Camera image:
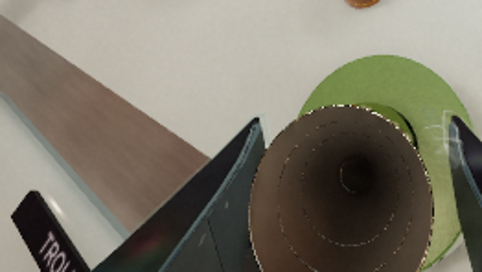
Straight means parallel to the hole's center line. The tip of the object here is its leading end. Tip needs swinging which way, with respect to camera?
Toward the camera.
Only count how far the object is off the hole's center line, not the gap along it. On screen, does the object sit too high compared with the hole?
No
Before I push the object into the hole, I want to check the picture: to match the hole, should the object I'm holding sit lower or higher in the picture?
higher
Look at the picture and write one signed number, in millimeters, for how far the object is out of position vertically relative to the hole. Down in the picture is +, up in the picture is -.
+1.6 mm
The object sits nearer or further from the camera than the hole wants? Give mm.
Nearer, 3.1 mm.
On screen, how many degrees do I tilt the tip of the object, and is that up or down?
5°, down
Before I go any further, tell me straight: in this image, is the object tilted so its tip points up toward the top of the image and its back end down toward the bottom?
Yes
